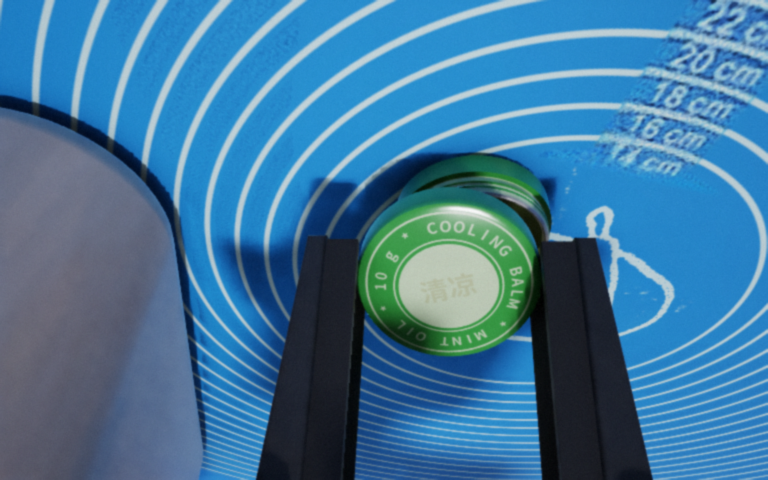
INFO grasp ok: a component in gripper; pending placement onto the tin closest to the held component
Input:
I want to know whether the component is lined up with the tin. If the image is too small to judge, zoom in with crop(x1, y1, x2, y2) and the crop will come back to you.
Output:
crop(300, 40, 670, 410)
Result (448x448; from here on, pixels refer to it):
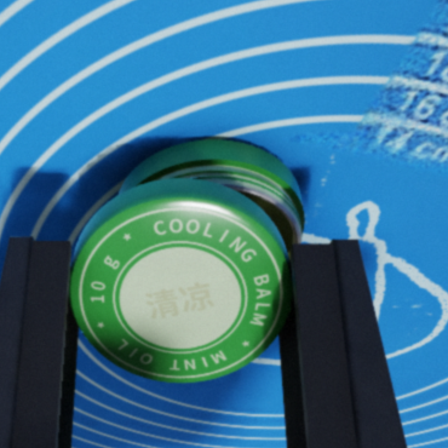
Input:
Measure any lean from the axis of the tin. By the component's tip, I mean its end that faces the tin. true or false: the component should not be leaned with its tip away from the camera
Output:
true
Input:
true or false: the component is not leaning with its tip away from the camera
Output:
false
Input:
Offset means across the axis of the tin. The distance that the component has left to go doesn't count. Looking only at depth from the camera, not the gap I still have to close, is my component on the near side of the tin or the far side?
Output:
It's on the near side.
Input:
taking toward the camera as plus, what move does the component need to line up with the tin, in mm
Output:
-3.9 mm
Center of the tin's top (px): (209, 250)
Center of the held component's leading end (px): (178, 277)
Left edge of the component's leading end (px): (72, 281)
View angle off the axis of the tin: 49°
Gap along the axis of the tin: 10.9 mm
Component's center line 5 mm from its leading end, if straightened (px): (178, 295)
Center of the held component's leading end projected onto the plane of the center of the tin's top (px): (178, 239)
